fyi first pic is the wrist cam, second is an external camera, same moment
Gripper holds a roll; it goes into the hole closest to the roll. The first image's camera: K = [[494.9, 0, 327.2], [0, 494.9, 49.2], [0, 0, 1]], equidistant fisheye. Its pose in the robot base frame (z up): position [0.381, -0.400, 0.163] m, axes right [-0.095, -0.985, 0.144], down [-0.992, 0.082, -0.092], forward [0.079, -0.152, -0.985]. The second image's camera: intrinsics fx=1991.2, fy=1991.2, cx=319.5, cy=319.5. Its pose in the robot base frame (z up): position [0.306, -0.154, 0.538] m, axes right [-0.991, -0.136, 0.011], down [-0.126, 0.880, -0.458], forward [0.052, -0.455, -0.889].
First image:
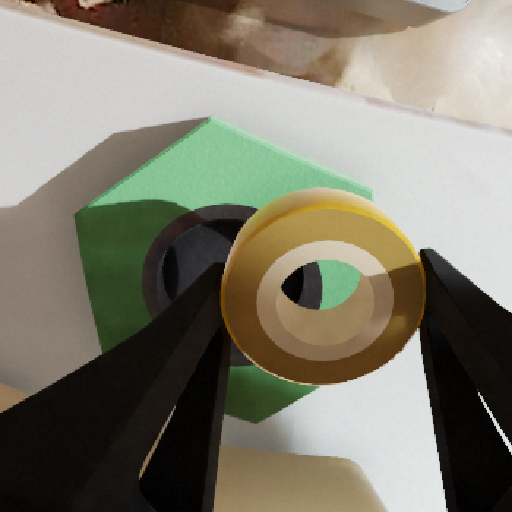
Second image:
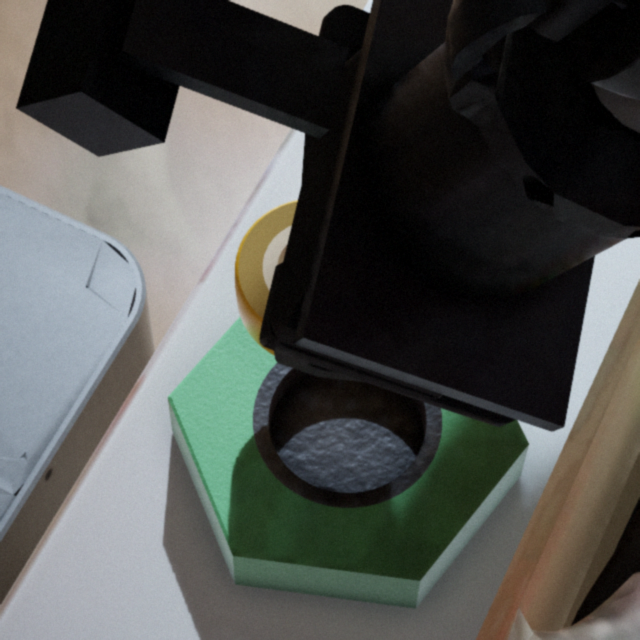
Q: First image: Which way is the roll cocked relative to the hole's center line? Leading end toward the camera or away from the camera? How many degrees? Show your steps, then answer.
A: Leading end at (319, 272)
10 mm back along its center line: (322, 288)
If it were straight, that would be at (324, 288)
The difference has a component of 0.2 px away from the camera
At about 4.06 px/mm, that's 0.2 / 4.06 = 0.0 mm
Its rear end leans asin(0.0 / 10) = 0° that way
Answer: 0 degrees
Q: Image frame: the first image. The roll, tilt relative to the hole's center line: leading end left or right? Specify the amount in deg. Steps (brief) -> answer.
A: Leading end at (319, 272)
10 mm back along its center line: (322, 288)
If it were straight, that would be at (324, 288)
The difference has a component of 2.4 px left
At about 4.55 px/mm, that's 2.4 / 4.55 = 0.5 mm
Its rear end leans asin(0.5 / 10) = 3° that way, so its leading end points right
Answer: right, 3 degrees
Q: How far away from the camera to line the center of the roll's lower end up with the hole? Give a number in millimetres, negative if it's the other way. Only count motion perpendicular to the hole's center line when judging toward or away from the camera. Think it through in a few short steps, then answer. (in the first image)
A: The first image: leading end at (319, 272), hole at (231, 290)
The second image: leading end at (314, 296), hole at (347, 419)
Let g be the gap along the axis, d the offset away from the first image's camera, and s the offset to the right in the first image
s ≈ 23.4 mm
In the first image it looks -6.5 mm out along the axis: 0.39 g + 0.9 d - 0.18 s = -6.5
In the second image it looks 33.6 mm out along the axis: 0.41 g - 0.1 d + 0.9 s = 33.6
Solving: g = 27.1 mm, d = -14.3 mm
Answer: 14.3
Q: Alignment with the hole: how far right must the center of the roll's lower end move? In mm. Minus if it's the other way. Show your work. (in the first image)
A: Leading end at (319, 272), hole at (231, 290)
Gap along the axis ≈ 26.7 mm
Pushed straight in, it lands at (307, 241)
Its miss has a component of 80.3 px right
Scale that way ≈ 3.44 px/mm
Offset = 80.3 / 3.44 = 23.3 mm
Answer: -23.3
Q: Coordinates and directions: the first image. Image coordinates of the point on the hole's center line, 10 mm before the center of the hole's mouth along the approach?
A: (230, 303)
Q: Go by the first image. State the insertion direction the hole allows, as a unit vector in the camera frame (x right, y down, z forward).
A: [-0.14, 0.09, 0.99]
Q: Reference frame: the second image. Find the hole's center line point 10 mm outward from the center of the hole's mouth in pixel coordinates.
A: (348, 404)
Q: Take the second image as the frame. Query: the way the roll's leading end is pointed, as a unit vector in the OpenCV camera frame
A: [-0.01, 0.41, 0.91]
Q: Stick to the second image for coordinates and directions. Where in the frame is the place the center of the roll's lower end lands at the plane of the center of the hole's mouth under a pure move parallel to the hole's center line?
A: (313, 339)
